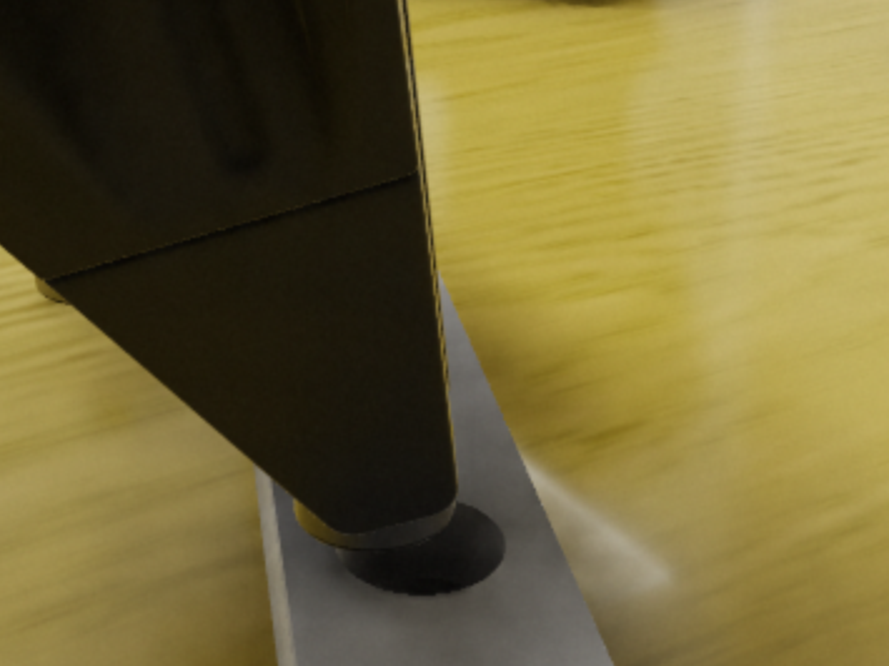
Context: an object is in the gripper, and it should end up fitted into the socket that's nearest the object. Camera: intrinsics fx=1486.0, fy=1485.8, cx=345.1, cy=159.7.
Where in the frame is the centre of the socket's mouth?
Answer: (420, 543)
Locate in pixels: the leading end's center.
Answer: (374, 510)
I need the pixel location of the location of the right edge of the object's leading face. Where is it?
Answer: (454, 508)
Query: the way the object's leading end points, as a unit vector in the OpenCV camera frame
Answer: [0.04, 0.95, 0.32]
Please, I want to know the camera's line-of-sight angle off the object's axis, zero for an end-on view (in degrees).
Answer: 58°
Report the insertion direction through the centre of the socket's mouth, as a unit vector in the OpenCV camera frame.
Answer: [0.02, 0.94, 0.34]
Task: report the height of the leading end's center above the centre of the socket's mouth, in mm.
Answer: 2.5 mm
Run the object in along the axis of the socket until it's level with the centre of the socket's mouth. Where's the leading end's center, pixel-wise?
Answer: (375, 533)
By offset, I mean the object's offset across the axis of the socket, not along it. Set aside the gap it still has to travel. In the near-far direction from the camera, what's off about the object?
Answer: It's too far from the camera.
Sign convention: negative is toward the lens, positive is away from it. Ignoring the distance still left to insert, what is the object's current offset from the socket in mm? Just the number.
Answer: 1.4
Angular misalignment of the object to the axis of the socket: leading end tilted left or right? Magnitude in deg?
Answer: Right, 1°
